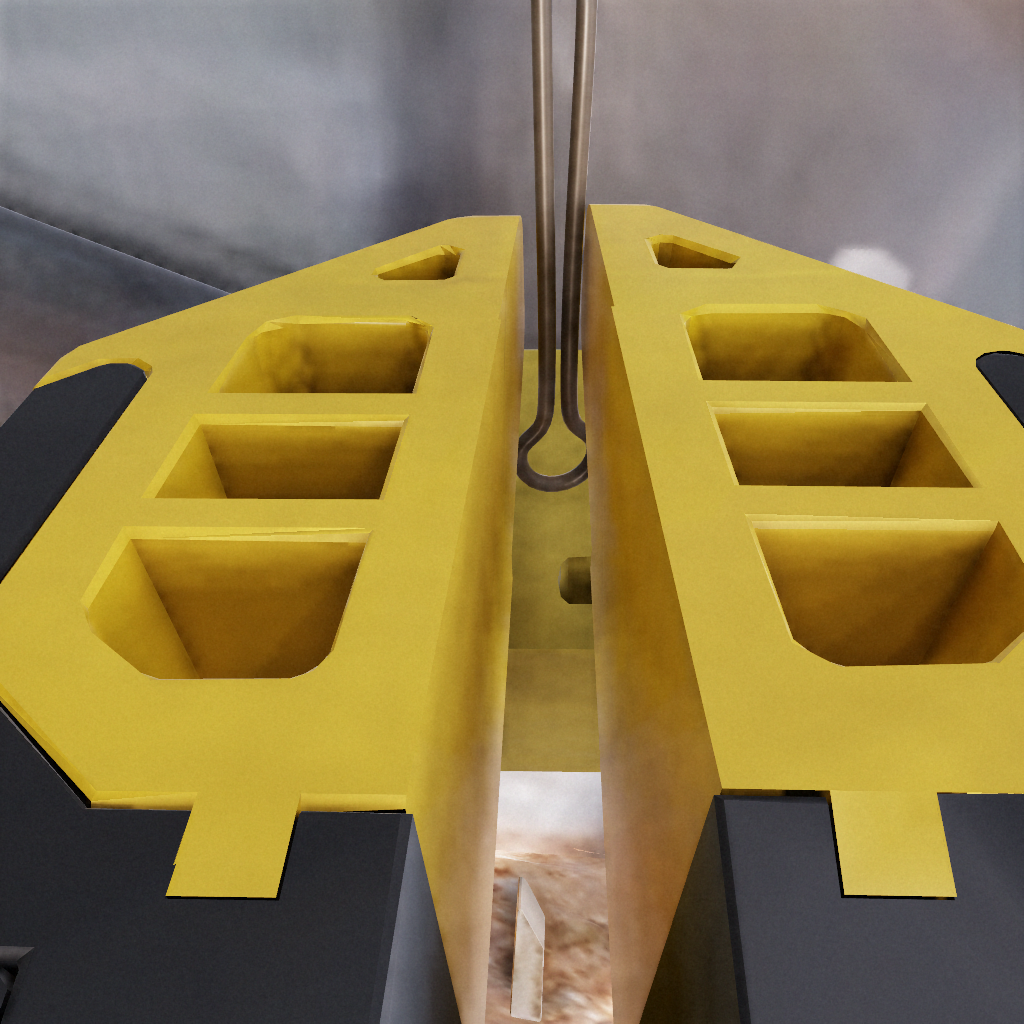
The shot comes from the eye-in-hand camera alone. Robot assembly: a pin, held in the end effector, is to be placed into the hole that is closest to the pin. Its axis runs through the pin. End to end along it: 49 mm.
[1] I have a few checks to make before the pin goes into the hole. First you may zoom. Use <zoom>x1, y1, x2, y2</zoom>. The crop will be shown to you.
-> <zoom>270, 210, 760, 700</zoom>
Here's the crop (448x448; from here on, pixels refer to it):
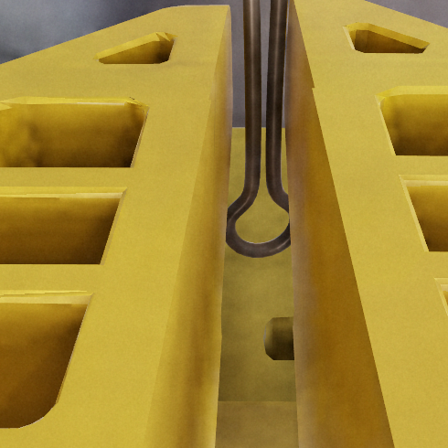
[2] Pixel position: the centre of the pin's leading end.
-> [261, 256]
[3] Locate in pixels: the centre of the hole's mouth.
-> [318, 337]
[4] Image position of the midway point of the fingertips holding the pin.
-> [264, 63]
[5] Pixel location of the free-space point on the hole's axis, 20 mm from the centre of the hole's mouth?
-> [329, 238]
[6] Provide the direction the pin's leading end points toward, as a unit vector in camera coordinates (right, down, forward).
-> [0.01, 0.76, 0.65]
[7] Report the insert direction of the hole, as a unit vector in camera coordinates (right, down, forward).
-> [0.02, 0.52, 0.85]
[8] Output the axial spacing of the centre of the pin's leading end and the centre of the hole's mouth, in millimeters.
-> 16
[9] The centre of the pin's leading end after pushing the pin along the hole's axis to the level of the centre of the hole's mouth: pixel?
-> [260, 330]
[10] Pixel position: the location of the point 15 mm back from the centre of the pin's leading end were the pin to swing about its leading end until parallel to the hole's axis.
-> [263, 165]
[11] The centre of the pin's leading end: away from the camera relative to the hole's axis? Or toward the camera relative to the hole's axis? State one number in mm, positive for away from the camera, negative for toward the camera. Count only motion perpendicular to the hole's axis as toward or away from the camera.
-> 0
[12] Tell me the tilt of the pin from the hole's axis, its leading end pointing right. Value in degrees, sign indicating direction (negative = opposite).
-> 1
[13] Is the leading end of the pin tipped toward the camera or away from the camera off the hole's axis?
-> Toward
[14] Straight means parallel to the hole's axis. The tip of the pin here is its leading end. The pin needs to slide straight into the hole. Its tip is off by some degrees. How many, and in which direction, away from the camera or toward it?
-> 18 degrees, toward the camera.
